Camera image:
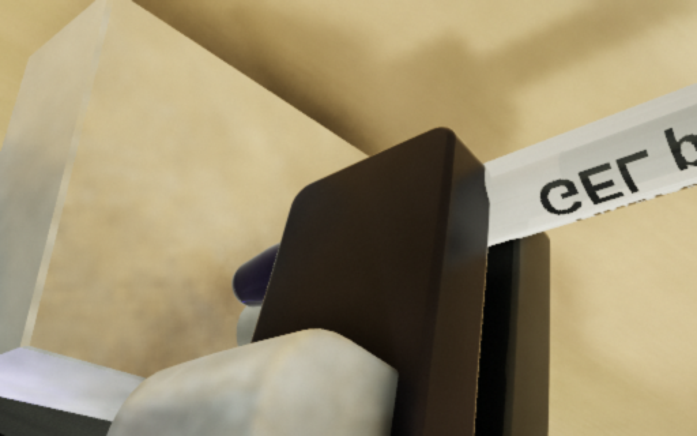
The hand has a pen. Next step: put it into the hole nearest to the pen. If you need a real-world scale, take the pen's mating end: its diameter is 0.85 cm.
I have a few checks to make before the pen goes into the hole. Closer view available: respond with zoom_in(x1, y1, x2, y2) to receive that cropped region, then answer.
zoom_in(90, 176, 350, 436)
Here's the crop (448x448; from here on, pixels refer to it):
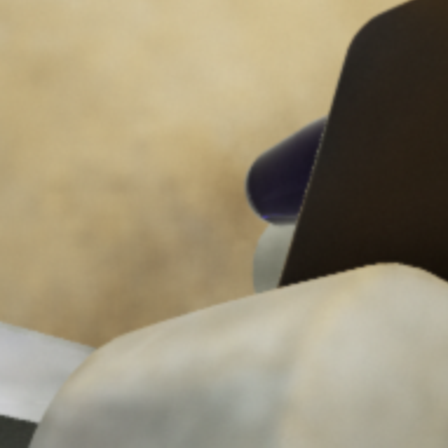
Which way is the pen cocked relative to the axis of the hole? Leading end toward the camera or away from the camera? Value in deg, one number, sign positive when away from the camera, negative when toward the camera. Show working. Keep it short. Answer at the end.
If it were straight, the pen would be seen about 44° from end-on
It's seen about 45° from end-on
Its back end leans 45 - 44 = 1° away from the camera, so its leading end points toward the camera
So: -1
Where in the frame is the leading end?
(264, 193)
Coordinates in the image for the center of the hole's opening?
(304, 280)
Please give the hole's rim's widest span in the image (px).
137
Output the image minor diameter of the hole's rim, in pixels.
98
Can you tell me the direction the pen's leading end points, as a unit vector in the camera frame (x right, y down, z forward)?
[-0.76, 0.28, 0.59]
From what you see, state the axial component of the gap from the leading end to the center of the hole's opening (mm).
2.2
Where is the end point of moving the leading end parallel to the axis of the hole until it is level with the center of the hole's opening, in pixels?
(245, 200)
